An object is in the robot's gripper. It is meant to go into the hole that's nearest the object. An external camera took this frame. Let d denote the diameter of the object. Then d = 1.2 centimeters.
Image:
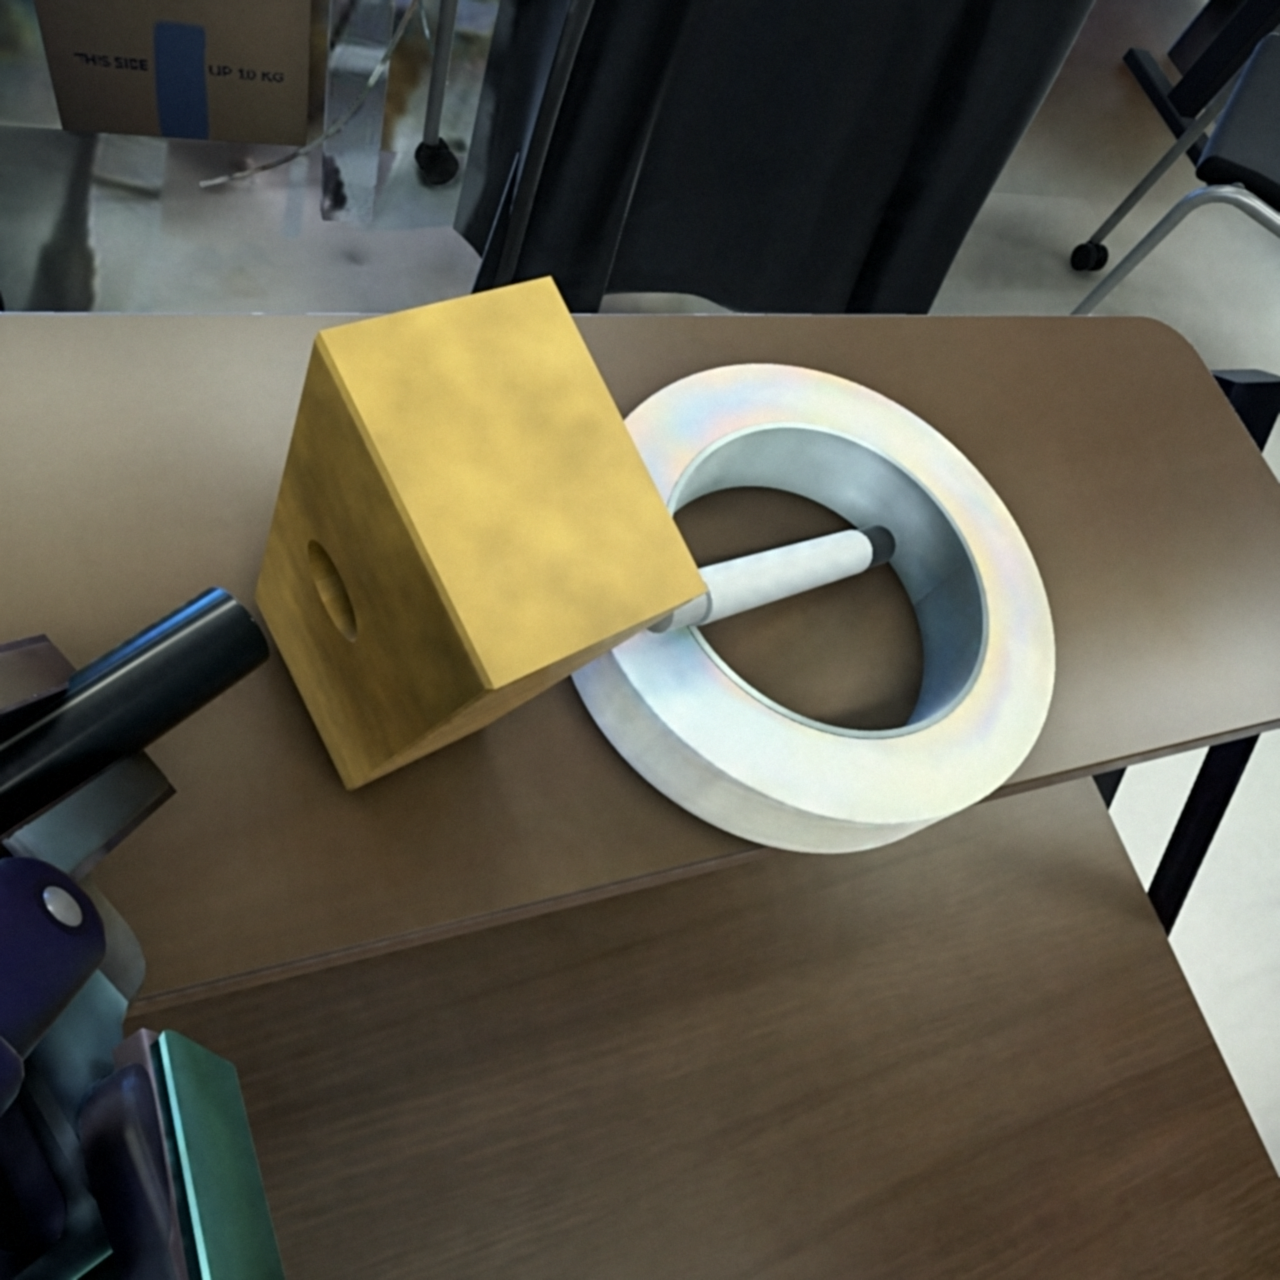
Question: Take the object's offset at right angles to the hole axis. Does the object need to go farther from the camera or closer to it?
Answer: Farther from the camera, by 2 mm.
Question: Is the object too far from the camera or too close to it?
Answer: Too close to the camera, by 2 mm.
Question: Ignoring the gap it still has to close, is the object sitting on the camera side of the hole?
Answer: Yes
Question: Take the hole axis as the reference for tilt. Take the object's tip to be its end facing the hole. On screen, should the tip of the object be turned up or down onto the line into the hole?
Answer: down
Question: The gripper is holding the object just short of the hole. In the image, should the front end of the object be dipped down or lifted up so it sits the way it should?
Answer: down
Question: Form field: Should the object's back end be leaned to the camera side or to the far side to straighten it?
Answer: The back end should be leaned 10° to the far side.
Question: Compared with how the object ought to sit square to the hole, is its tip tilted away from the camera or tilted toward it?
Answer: Away from the camera
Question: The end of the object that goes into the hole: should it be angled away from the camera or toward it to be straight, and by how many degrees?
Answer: Toward the camera, 10°
